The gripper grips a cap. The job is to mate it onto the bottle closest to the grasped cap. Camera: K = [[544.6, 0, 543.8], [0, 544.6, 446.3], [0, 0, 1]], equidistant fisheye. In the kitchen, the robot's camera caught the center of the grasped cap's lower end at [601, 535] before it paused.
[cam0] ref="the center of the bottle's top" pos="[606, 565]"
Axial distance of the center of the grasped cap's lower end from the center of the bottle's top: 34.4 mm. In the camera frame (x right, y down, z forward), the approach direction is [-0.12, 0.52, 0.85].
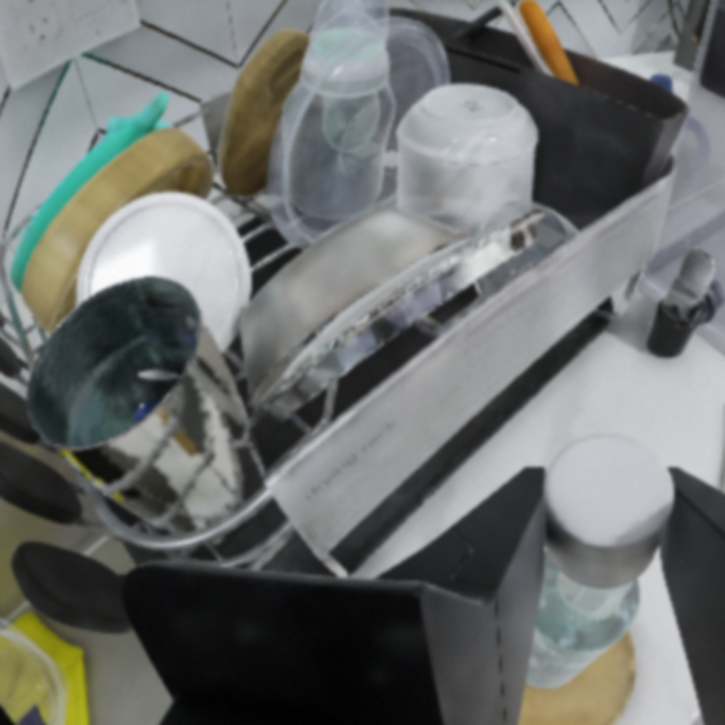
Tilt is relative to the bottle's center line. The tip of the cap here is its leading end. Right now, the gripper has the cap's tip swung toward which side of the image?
Right
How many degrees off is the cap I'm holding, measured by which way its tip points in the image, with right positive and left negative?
9°
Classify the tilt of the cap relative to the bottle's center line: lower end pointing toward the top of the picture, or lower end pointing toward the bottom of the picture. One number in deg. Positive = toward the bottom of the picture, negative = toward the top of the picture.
2
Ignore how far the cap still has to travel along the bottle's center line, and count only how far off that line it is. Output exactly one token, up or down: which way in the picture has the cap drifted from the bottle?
down
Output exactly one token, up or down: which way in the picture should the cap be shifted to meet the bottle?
up
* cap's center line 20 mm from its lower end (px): [609, 488]
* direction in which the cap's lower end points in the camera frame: [0.03, 0.54, 0.84]
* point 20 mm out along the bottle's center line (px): [625, 537]
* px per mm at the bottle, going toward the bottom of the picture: 3.5
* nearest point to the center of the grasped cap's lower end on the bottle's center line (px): [642, 512]
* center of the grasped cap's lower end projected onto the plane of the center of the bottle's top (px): [573, 584]
